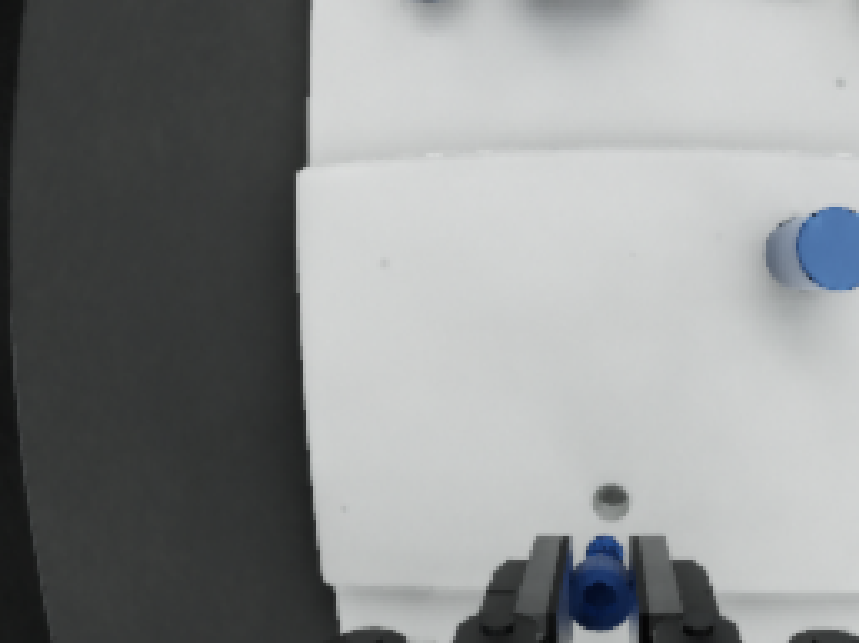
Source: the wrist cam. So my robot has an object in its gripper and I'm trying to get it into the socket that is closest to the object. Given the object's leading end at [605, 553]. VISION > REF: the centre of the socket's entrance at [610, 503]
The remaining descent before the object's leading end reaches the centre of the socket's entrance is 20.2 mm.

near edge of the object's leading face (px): [607, 535]
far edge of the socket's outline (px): [607, 521]
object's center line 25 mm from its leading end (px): [600, 594]
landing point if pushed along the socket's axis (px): [609, 526]
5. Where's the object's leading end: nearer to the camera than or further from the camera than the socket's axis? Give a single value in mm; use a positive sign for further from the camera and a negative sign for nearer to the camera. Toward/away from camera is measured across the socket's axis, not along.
6
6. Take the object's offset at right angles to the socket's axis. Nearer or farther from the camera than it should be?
farther
